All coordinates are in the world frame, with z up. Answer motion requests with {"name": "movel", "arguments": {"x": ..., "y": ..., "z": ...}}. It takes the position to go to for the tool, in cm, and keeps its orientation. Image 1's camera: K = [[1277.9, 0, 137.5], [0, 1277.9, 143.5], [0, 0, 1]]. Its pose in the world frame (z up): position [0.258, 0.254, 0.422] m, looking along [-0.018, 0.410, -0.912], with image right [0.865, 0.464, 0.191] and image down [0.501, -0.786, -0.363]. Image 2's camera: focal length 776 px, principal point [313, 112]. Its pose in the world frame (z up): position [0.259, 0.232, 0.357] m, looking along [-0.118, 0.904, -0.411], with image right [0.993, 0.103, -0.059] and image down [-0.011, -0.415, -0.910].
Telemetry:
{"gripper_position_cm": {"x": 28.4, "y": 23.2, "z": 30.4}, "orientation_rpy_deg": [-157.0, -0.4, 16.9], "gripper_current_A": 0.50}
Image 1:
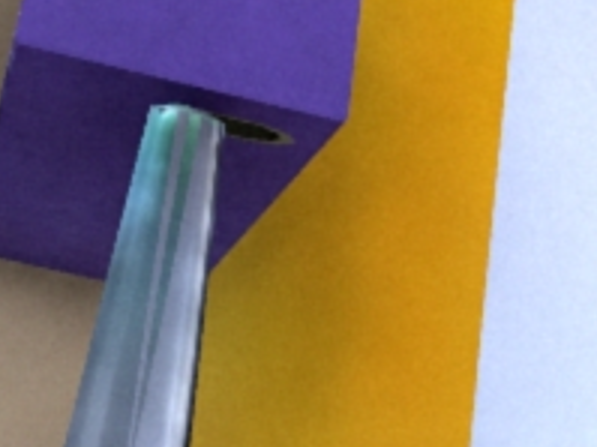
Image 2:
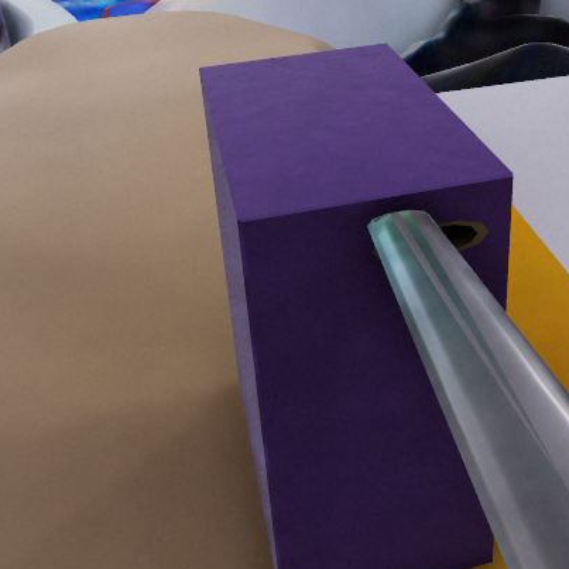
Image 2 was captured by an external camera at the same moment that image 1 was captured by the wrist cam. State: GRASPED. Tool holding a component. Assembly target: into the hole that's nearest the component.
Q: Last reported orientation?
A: [-157.0, -0.4, 16.9]

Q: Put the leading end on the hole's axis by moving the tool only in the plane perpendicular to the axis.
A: {"name": "movel", "arguments": {"x": 28.9, "y": 23.4, "z": 29.8}}
